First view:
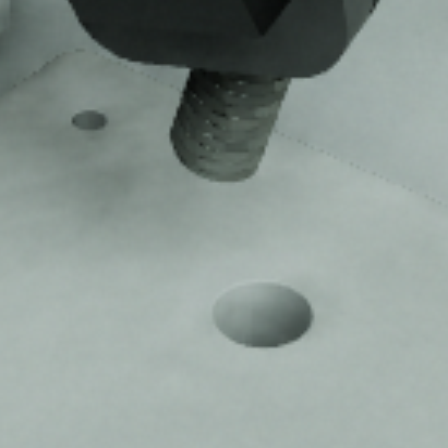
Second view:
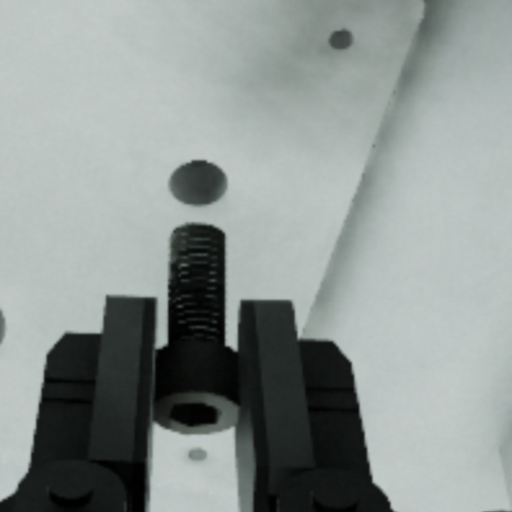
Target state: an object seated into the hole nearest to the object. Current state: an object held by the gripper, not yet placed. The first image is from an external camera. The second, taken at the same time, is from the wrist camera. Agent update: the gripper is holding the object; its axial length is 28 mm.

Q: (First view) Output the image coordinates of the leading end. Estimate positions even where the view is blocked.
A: [214, 149]
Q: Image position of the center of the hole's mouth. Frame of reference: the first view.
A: [262, 312]
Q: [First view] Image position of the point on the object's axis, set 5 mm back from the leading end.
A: [229, 106]
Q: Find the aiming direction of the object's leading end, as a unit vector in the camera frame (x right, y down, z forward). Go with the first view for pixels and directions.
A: [-0.29, 0.69, 0.66]
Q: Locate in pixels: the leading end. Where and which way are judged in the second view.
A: [197, 235]
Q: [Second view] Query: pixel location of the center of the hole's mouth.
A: [198, 184]
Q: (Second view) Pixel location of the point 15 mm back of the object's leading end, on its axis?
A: [196, 329]
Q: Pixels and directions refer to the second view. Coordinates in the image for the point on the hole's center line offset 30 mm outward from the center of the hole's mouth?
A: [201, 328]
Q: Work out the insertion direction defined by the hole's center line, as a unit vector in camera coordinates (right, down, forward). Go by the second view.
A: [0.06, -0.65, 0.76]
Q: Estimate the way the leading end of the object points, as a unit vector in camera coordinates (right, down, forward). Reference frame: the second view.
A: [0.06, -0.82, 0.57]
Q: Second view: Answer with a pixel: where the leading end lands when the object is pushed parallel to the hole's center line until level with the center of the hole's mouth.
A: [196, 159]
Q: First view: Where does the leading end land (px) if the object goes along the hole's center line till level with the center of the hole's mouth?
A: [209, 300]
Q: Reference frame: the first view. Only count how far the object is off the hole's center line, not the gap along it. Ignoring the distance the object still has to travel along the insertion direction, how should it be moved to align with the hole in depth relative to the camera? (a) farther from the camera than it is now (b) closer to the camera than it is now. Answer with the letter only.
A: b
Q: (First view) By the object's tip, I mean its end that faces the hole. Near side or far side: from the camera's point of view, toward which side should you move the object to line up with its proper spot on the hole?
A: Near side
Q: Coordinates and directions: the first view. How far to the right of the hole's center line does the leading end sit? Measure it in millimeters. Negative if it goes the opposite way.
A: -5
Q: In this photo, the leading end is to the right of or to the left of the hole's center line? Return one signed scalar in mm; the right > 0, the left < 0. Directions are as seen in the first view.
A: -5
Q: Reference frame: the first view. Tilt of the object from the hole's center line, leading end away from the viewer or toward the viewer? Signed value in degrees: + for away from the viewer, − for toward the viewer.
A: 6
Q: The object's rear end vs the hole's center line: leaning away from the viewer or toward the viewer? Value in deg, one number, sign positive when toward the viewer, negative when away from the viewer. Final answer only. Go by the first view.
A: 6
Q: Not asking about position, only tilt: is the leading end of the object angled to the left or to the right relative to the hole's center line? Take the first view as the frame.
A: left
